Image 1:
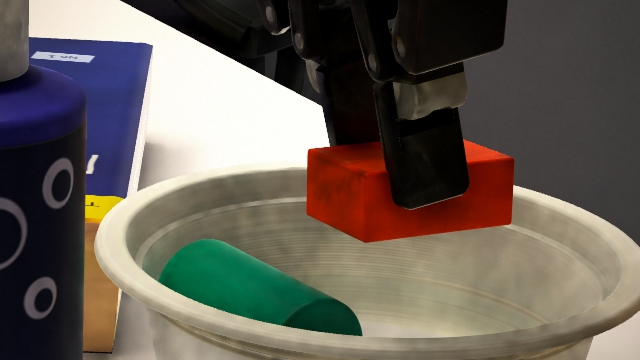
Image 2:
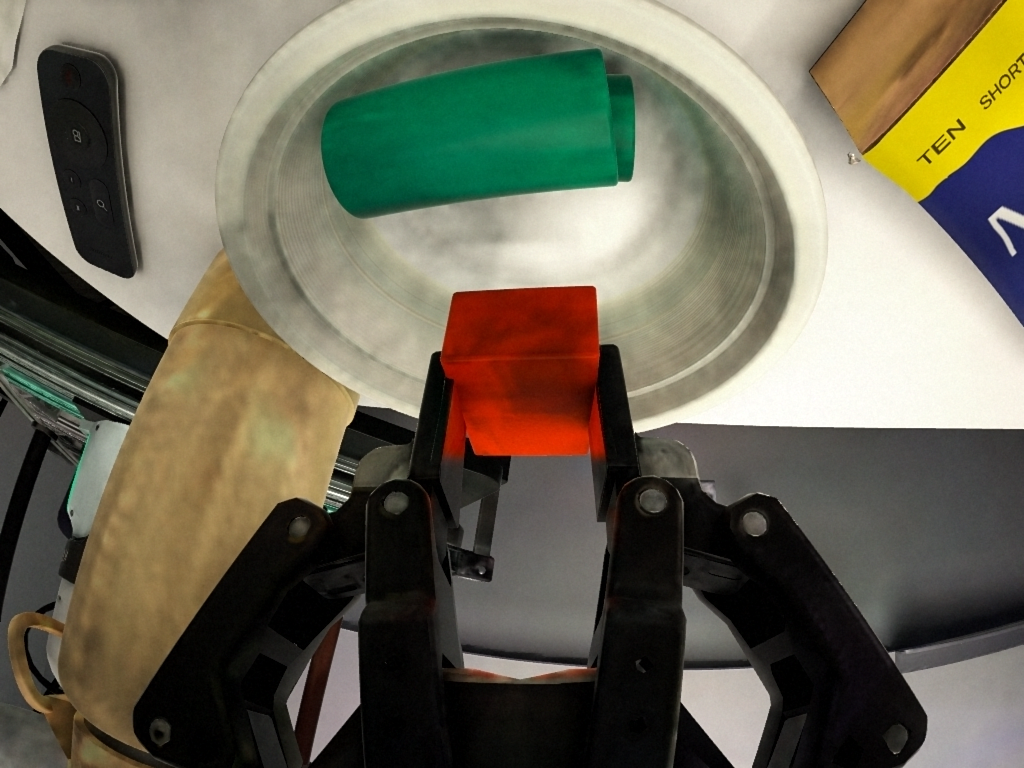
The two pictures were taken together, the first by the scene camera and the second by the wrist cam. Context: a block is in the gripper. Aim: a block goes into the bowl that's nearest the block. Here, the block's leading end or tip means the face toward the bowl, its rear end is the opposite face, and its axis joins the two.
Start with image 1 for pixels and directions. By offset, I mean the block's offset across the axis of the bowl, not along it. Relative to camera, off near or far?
Far

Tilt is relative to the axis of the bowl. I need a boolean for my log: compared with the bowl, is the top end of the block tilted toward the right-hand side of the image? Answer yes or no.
no

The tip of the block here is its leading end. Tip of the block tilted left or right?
Right

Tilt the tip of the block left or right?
Left

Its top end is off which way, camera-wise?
Away from the camera.

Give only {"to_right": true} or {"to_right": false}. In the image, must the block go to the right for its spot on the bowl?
{"to_right": false}
